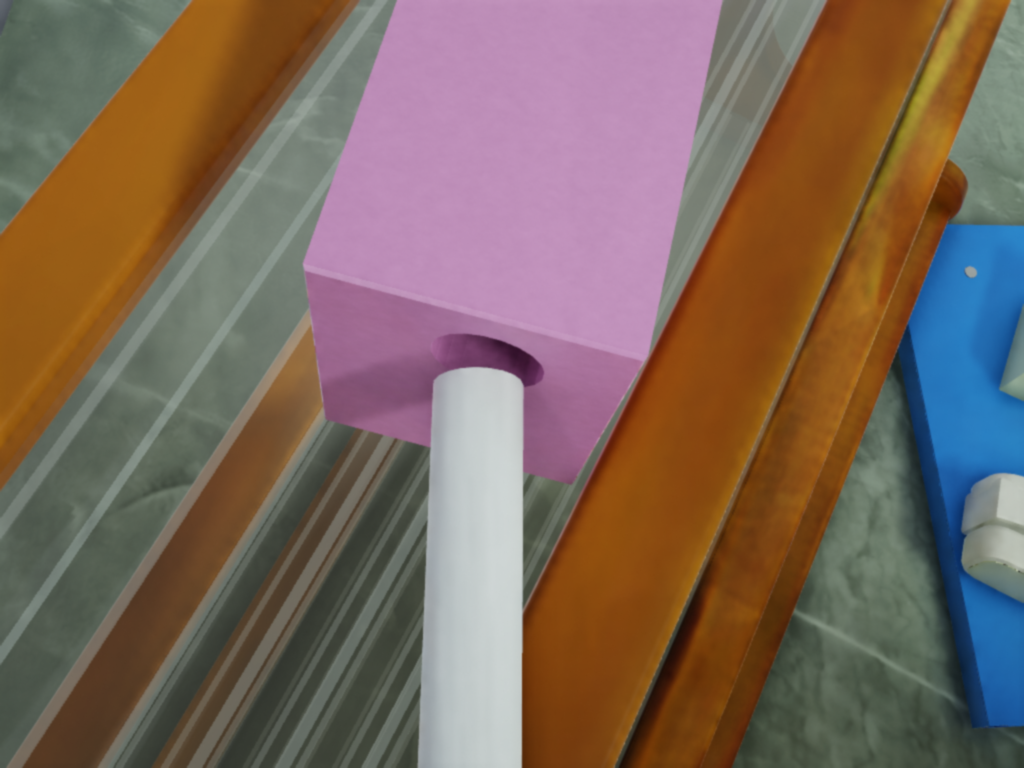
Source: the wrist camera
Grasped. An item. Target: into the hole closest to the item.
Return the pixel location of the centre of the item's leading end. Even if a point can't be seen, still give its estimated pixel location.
(478, 385)
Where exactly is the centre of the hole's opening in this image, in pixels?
(487, 361)
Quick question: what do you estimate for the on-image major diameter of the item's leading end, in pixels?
90
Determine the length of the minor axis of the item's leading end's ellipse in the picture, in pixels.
35
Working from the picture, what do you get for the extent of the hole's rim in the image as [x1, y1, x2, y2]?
[430, 333, 544, 387]
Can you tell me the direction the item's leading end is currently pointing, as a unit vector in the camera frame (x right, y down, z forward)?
[0.01, -0.92, 0.39]
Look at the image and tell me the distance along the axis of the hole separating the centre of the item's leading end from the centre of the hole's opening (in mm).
2.9
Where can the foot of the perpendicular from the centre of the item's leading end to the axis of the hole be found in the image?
(480, 385)
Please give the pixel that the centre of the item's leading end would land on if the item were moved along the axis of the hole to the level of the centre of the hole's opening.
(484, 361)
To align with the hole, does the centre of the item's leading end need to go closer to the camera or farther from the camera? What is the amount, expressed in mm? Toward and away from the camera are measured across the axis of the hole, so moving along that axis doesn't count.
0.1 mm closer
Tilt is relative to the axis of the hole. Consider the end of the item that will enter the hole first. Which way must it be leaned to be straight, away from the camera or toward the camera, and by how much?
Toward the camera, 2.0°
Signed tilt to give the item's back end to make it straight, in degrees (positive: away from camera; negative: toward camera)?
+2.0°
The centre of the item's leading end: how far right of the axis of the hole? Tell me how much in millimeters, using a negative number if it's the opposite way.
-0.3
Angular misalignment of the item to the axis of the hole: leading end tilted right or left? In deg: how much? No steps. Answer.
12.8° left
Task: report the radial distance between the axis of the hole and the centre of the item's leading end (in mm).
0.3
